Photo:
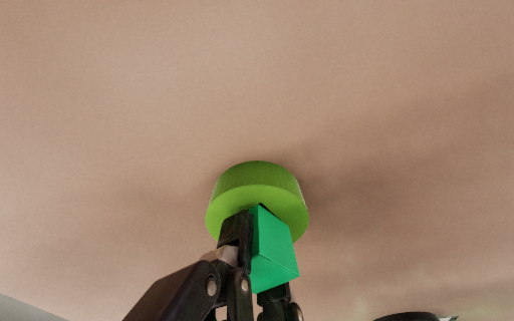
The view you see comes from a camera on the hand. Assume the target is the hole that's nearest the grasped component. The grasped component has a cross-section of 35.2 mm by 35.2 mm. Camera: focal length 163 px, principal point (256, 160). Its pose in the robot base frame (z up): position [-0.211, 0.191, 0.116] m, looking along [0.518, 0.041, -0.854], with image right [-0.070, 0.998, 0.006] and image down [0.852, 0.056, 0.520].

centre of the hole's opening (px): (257, 225)
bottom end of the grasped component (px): (257, 226)
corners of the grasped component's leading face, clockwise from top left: (225, 227), (257, 203), (288, 226), (257, 245)
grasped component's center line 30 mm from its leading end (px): (258, 267)
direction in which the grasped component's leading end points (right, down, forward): [-0.03, -0.51, 0.86]
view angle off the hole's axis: 53 deg
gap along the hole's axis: 2.6 mm
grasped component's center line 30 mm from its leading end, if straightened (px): (257, 268)
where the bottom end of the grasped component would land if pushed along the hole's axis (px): (257, 223)
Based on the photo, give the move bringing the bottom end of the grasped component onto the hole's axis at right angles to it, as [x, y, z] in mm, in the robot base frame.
[1.7, 0.1, 0.0]
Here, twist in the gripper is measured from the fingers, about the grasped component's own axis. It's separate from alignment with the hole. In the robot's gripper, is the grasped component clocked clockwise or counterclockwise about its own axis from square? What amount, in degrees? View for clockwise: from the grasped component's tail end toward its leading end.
counterclockwise, 7 deg
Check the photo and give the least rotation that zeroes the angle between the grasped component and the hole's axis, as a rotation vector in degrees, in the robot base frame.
[1, 1, 0]
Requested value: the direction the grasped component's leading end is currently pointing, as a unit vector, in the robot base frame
[0.02, -0.02, -1.00]
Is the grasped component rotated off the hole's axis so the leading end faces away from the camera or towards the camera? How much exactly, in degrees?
away, 1 deg
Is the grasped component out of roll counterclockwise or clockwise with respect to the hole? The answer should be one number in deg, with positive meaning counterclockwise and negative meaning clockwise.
5
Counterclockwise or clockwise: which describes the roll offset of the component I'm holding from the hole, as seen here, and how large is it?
Counterclockwise, 5°.
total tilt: 1 deg
